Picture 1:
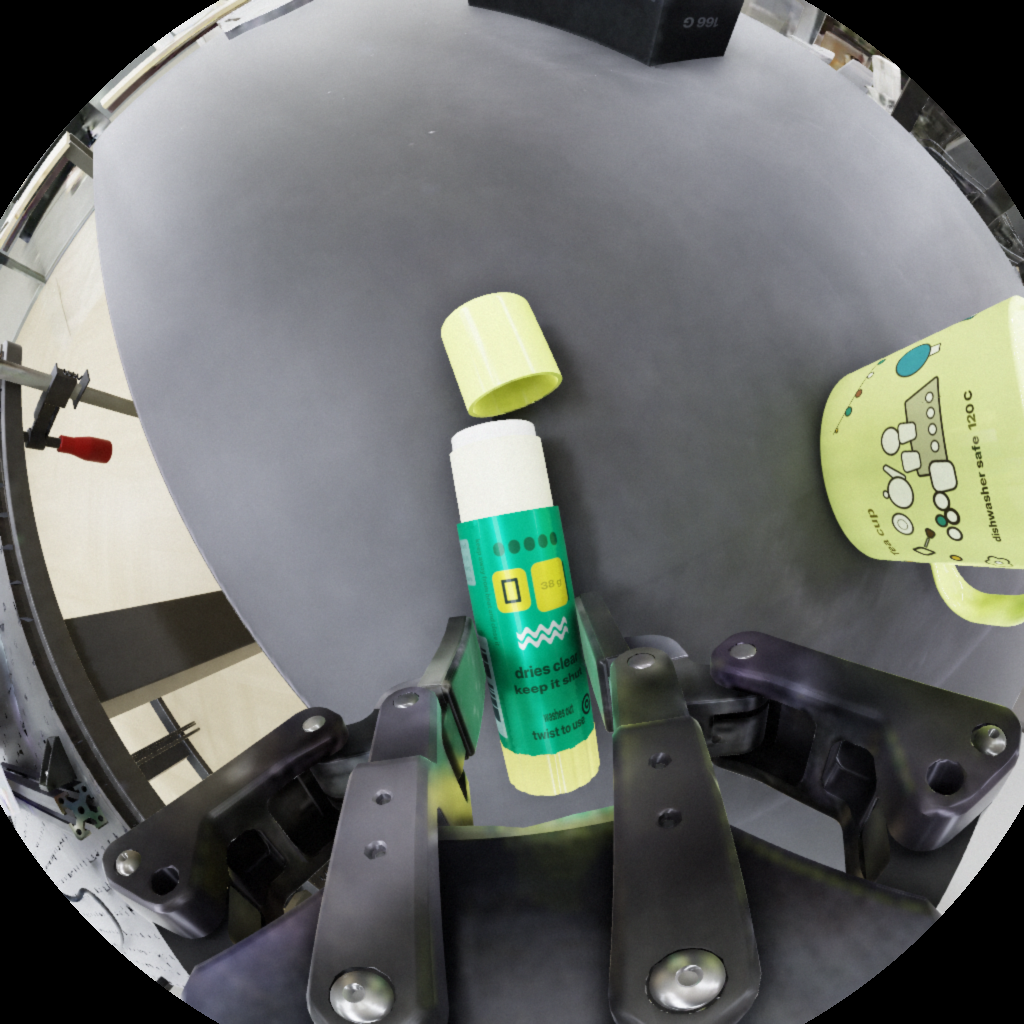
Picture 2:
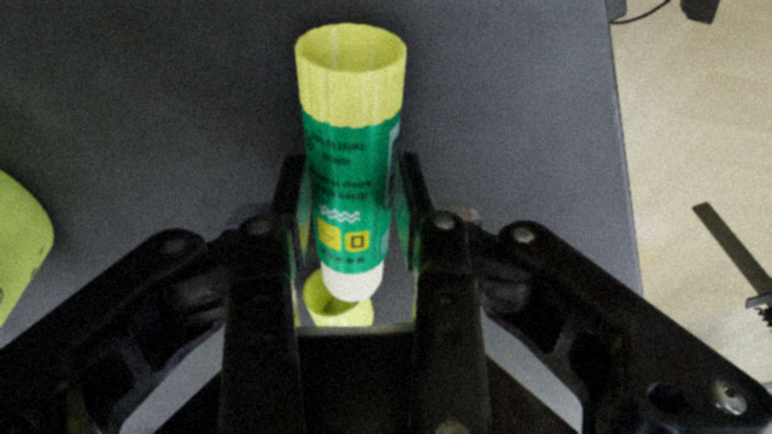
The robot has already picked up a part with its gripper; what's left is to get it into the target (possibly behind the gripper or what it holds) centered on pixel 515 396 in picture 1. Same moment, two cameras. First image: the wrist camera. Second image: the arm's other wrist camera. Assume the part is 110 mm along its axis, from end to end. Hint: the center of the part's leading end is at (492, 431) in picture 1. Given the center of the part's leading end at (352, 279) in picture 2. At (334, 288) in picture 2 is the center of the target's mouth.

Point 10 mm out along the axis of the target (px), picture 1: (527, 425)
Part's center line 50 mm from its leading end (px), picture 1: (522, 599)
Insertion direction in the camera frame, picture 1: [-0.35, -0.94, 0.04]
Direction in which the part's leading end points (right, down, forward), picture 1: [-0.18, -0.98, 0.04]
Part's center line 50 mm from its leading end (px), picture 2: (352, 202)
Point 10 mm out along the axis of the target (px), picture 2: (329, 276)
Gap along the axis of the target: 8.6 mm
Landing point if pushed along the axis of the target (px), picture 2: (355, 289)
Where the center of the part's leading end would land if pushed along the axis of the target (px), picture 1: (482, 405)
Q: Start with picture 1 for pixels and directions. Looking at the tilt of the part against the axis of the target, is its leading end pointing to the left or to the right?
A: Right
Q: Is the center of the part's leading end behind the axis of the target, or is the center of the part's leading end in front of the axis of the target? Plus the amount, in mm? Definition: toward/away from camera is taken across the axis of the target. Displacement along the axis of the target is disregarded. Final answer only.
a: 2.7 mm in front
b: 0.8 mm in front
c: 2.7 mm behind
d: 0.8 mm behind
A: a
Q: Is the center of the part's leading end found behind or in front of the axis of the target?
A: In front
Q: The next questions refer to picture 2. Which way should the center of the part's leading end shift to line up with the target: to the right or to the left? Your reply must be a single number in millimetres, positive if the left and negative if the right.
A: +9.4
